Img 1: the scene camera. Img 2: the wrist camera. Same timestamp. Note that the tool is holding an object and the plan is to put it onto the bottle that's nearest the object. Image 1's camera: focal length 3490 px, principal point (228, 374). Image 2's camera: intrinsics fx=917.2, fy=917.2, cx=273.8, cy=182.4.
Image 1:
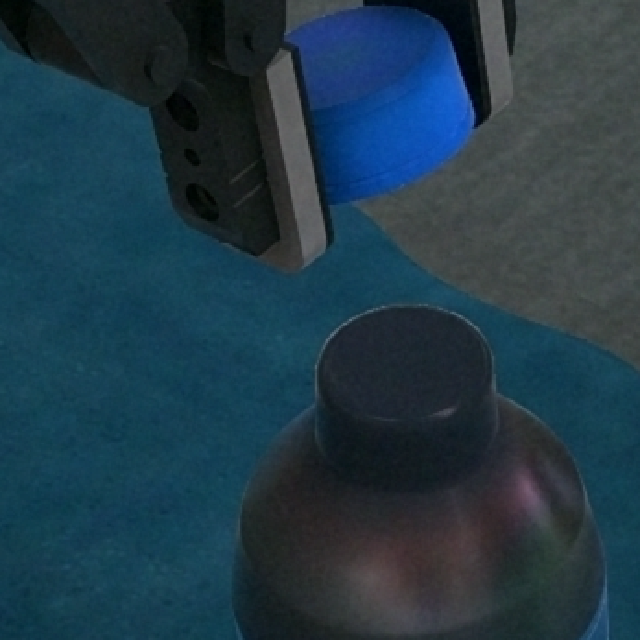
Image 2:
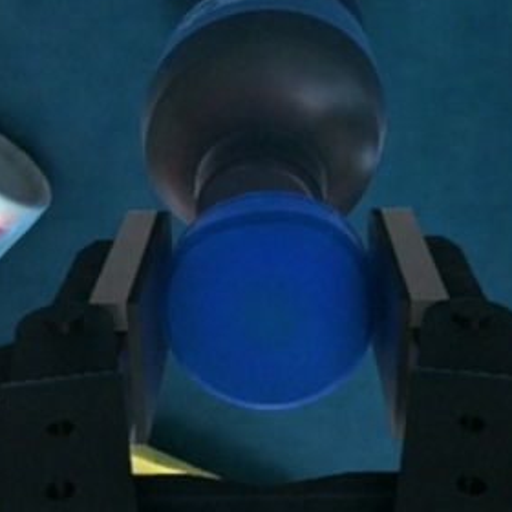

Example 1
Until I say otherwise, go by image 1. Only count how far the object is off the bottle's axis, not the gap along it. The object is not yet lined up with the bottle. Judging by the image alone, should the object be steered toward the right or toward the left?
Toward the right
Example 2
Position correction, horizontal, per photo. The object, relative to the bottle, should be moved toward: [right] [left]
Right
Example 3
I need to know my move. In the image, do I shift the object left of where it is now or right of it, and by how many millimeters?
Right of it, 4.6 mm
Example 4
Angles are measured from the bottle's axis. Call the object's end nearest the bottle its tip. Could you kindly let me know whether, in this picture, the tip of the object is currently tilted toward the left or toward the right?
The tip is tilted toward the right.
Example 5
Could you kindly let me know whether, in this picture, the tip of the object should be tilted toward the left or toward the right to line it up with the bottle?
The tip should be tilted toward the left.
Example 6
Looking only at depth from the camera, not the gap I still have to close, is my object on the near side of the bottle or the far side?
It's on the far side.
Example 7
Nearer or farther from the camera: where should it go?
nearer
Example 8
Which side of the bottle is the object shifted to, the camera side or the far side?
The far side, 6.7 mm.
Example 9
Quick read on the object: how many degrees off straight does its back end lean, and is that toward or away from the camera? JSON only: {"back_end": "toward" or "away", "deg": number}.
{"back_end": "away", "deg": 12.4}
